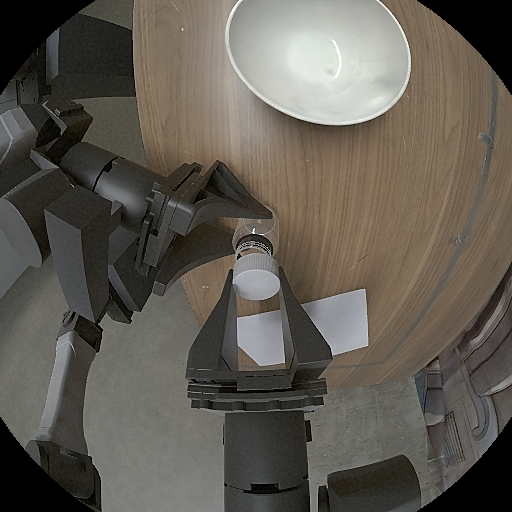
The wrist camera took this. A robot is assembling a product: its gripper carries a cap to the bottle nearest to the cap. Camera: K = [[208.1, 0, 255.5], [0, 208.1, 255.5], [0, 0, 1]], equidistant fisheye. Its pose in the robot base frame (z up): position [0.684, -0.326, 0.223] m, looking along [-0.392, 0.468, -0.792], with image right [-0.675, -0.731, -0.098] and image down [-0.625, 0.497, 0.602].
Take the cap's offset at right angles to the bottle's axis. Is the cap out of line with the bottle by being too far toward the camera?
Yes

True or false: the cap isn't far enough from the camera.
True

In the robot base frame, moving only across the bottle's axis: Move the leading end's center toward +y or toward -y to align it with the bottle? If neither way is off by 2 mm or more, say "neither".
+y

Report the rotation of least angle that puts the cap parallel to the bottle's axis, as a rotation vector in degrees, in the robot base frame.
[-1, 8, 0]

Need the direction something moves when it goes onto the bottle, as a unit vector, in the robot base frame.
[0.00, 0.00, -1.00]

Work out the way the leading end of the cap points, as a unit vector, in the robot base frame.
[0.14, 0.01, -0.99]

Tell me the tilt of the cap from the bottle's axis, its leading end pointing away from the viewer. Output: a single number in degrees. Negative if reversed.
-4.6

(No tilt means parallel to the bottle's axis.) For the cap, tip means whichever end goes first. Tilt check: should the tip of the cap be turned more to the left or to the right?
right
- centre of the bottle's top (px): (252, 261)
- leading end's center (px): (255, 268)
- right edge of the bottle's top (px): (270, 264)
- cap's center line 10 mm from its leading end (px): (255, 278)
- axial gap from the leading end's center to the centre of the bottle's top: 17 mm
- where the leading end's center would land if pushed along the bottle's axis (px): (257, 256)
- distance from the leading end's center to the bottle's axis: 8 mm
